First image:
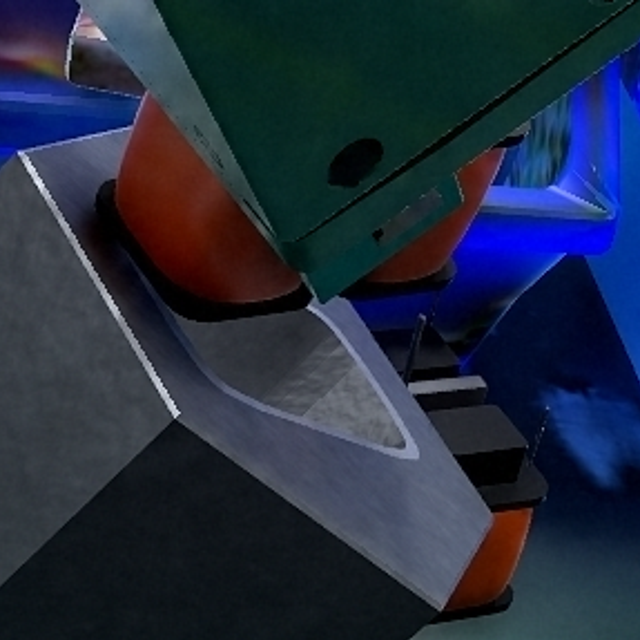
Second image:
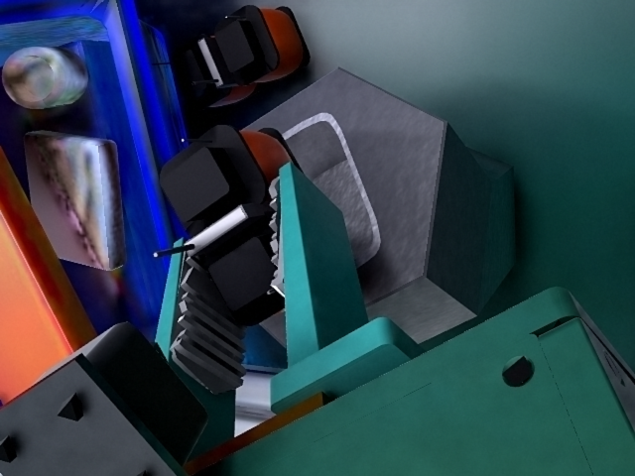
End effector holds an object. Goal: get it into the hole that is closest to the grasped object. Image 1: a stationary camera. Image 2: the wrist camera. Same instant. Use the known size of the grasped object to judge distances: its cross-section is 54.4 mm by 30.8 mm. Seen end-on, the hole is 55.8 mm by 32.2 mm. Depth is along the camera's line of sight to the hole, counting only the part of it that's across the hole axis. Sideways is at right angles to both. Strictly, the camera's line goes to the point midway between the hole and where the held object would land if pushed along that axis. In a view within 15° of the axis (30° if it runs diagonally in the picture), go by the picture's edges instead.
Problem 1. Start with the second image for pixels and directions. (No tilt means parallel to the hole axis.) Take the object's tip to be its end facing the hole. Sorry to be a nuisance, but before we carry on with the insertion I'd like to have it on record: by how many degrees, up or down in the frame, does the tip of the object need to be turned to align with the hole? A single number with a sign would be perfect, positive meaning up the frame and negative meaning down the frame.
-17°

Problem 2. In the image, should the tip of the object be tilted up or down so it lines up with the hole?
down

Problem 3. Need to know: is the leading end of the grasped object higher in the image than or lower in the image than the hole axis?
lower

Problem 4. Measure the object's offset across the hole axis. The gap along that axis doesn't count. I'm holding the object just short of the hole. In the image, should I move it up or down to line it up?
up

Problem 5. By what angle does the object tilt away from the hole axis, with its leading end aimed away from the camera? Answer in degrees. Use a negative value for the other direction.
21

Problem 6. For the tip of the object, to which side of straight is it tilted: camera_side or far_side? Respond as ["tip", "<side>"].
["tip", "far_side"]

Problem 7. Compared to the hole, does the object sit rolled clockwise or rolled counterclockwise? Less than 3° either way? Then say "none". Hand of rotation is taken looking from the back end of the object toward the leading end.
none

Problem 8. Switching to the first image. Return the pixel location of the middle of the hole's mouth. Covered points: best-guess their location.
(276, 347)

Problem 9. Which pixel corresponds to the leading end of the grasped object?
(278, 240)

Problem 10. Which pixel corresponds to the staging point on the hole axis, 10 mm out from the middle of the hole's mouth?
(322, 303)

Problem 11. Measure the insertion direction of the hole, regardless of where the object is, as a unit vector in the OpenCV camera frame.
[-0.70, 0.65, 0.30]

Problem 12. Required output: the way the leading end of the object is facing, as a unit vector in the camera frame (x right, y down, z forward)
[-0.35, 0.72, 0.60]

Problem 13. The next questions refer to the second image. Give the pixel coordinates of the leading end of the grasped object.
(279, 217)

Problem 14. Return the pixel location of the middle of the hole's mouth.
(312, 198)

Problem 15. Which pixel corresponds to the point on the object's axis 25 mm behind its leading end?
(242, 224)

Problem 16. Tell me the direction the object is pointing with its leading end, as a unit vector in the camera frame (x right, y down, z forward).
[0.37, -0.11, 0.92]

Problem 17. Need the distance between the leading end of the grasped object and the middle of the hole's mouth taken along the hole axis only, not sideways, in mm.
12.4

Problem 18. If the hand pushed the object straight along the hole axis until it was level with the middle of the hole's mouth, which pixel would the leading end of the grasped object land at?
(299, 230)

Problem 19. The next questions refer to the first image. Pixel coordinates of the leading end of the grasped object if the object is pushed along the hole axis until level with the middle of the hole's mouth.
(221, 296)

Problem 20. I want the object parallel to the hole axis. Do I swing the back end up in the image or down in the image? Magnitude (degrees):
18° down

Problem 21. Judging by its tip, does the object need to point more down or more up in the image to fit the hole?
up
